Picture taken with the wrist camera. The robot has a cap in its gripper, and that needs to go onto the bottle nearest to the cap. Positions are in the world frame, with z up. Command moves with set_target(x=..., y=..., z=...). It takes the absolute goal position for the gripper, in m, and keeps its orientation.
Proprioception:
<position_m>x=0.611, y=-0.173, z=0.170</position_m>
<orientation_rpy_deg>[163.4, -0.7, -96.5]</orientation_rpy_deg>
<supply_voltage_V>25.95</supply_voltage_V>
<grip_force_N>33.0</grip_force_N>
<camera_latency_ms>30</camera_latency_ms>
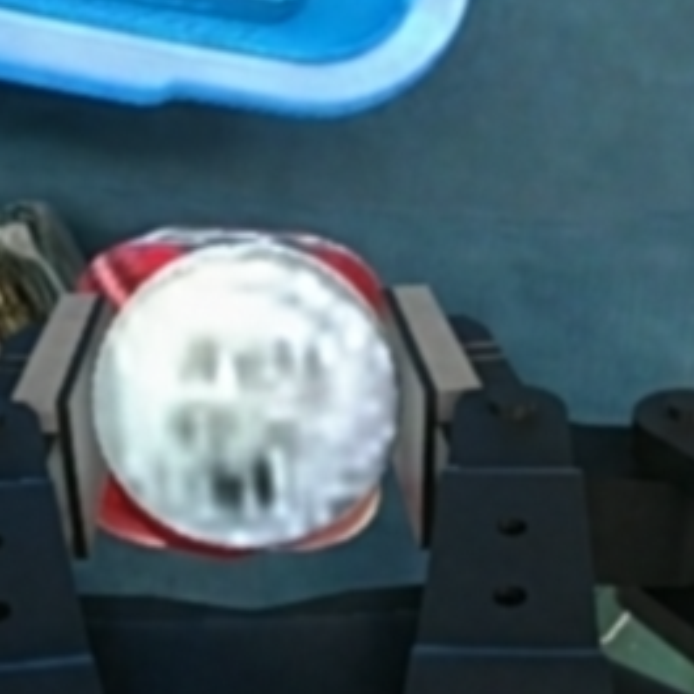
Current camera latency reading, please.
30 ms
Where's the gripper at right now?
x=0.611, y=-0.173, z=0.170
